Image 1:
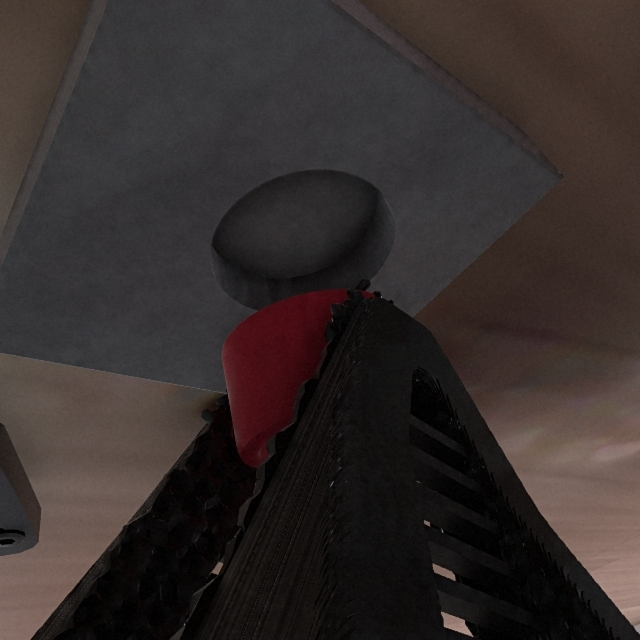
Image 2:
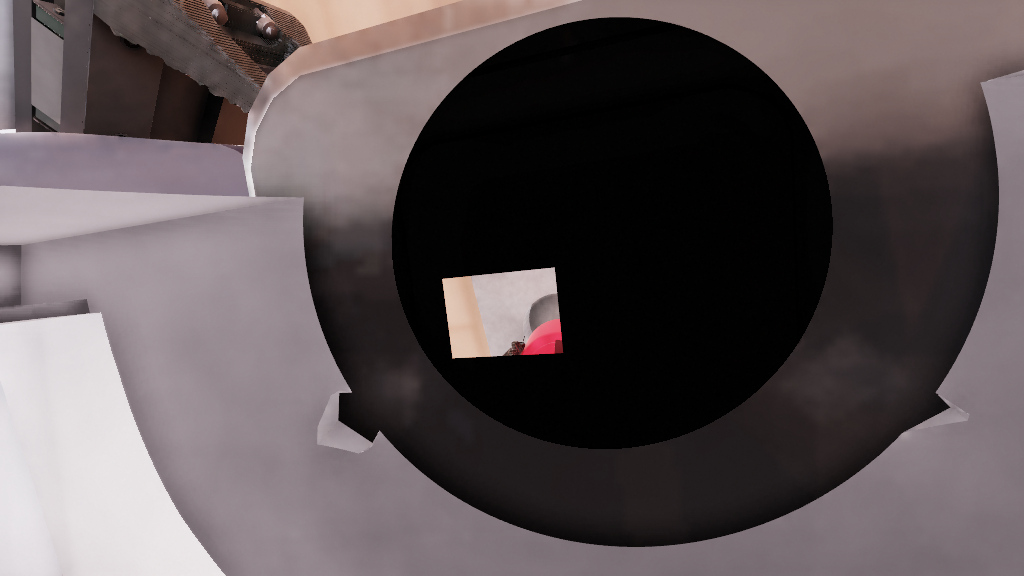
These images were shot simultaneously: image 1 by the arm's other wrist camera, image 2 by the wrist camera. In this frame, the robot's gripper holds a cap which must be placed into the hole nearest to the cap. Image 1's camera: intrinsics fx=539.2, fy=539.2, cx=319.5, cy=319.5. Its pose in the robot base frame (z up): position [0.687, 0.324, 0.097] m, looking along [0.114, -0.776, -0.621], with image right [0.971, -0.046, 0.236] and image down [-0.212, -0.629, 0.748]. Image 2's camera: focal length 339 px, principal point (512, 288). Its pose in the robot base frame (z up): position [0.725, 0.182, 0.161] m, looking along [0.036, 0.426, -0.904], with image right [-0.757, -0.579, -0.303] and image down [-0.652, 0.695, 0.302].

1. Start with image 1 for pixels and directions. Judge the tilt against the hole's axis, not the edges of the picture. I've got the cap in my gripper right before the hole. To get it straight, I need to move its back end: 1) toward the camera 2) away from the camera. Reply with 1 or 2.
1
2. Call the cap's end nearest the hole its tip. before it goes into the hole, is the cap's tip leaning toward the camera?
yes
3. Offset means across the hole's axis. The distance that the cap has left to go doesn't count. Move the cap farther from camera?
No
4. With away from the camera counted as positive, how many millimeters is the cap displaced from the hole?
1.4 mm
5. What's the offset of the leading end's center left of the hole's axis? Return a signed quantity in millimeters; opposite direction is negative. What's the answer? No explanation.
4.0
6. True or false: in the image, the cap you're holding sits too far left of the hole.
True
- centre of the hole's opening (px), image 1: (305, 250)
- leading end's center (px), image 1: (310, 339)
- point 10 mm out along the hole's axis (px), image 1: (316, 286)
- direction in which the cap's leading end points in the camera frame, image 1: [-0.24, -0.84, 0.48]
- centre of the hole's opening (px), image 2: (562, 332)
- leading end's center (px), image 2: (564, 356)
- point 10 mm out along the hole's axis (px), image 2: (558, 341)
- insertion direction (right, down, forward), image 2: [0.30, -0.30, 0.90]
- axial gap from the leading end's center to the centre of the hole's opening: 20.5 mm
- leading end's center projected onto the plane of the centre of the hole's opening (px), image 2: (571, 334)
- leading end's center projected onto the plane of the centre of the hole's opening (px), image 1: (287, 261)
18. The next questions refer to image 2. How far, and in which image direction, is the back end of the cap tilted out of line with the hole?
4° to the right
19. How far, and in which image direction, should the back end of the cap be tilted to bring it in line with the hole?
4° to the left
